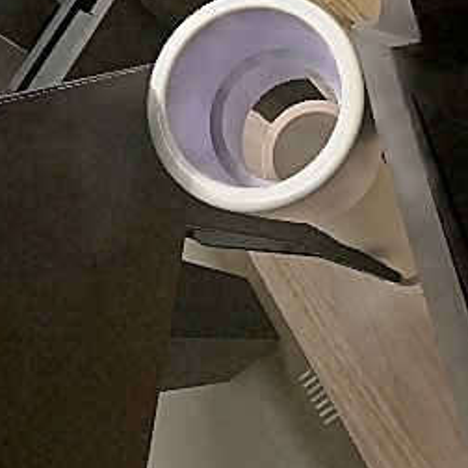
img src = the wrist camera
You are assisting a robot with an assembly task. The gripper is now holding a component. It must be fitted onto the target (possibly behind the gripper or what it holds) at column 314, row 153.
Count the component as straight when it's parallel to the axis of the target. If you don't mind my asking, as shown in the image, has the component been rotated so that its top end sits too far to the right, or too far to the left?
Its top end sits 3.9° too far to the right.
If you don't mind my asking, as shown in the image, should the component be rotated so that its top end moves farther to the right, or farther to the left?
Its top end should move 3.9° farther to the left.
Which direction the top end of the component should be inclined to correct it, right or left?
It should be inclined to the left.
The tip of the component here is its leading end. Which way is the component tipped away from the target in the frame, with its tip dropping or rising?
rising
